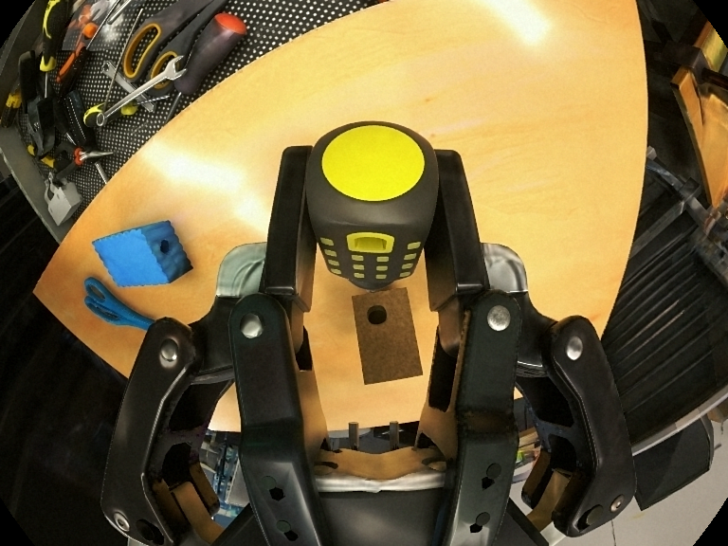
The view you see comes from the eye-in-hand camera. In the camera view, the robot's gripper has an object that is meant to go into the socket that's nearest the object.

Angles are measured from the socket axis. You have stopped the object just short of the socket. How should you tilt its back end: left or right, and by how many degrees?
Left, 4°
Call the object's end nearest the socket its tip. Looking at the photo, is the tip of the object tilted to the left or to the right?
To the left.
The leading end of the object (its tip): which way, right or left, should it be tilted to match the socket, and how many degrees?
Right, 4°
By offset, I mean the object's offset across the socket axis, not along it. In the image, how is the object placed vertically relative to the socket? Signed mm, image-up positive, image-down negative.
+6.7 mm
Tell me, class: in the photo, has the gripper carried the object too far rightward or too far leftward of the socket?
It has carried it too far leftward.
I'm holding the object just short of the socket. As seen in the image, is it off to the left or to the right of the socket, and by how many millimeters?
To the left, 2.2 mm
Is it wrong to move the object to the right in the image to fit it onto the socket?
No
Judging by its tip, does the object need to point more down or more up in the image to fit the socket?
down
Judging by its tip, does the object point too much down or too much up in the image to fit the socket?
up
